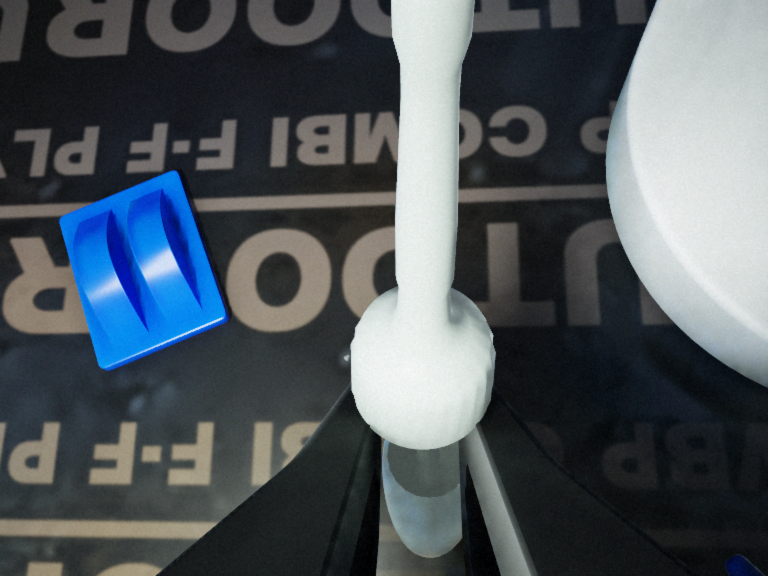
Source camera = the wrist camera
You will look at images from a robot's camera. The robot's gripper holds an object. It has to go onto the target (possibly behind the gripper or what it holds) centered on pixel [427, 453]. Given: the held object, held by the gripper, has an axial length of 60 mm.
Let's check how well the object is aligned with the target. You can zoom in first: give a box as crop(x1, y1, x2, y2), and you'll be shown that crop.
crop(300, 280, 550, 530)
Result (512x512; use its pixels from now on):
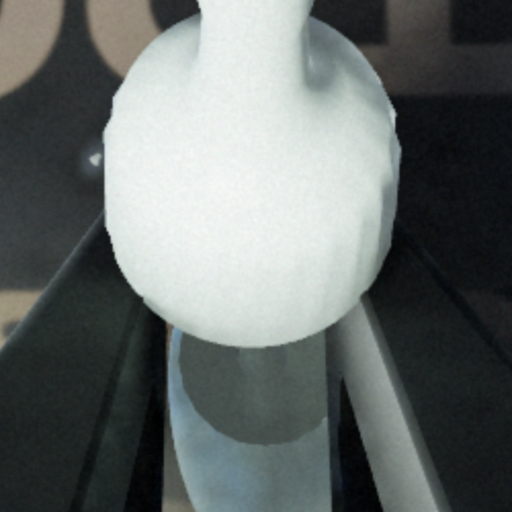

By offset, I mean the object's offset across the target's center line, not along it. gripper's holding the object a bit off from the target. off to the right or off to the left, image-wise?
to the right

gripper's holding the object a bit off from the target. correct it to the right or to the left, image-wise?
to the left

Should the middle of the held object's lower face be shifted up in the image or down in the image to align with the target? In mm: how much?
7 mm down

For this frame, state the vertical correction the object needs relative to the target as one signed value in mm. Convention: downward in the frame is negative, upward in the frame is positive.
-7 mm

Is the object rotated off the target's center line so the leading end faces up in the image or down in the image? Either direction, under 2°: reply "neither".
Down

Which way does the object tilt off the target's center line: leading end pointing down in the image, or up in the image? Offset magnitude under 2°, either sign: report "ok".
Down

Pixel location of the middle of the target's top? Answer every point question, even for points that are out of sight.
(261, 356)

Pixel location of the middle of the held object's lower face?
(249, 211)

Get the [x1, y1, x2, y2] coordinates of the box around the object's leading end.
[106, 86, 393, 350]

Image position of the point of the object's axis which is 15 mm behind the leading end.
(252, 97)

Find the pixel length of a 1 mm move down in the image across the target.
13.0

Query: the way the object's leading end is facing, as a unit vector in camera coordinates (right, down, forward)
[0.03, 0.53, 0.85]

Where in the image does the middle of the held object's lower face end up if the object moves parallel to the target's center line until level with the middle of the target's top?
(268, 261)
